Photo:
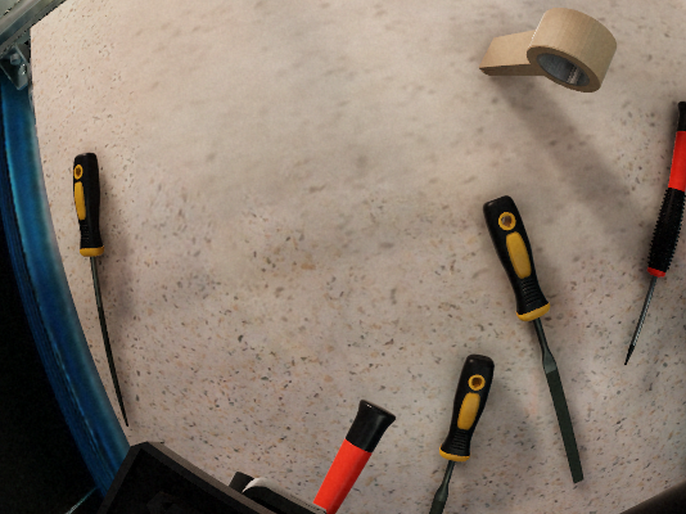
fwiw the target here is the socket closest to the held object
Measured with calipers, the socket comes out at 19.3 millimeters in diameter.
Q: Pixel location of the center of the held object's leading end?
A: [379, 406]

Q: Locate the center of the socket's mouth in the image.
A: [562, 70]

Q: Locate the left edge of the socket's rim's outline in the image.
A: [540, 59]

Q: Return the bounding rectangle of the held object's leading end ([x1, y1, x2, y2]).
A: [361, 397, 397, 415]

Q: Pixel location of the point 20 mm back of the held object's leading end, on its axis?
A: [355, 451]

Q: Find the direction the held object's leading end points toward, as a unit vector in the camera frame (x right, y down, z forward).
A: [0.46, -0.87, 0.19]

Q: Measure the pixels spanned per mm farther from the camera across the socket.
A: 1.0

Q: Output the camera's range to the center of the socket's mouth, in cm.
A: 17.8 cm

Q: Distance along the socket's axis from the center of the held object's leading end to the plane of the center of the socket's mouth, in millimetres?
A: 146.9 mm

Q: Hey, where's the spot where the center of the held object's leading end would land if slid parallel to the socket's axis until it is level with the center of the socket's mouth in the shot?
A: [559, 54]

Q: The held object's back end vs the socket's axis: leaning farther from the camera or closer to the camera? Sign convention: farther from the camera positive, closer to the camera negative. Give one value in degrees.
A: -23

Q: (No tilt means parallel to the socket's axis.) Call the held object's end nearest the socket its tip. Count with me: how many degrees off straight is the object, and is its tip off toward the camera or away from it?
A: 23 degrees, away from the camera.

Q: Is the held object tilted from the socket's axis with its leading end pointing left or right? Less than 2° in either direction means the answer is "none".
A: none

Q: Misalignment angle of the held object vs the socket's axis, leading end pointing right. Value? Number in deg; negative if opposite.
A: -1

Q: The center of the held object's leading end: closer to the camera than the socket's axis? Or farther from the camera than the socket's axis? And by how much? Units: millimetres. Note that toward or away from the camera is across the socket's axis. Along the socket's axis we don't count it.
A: 11.5 mm closer
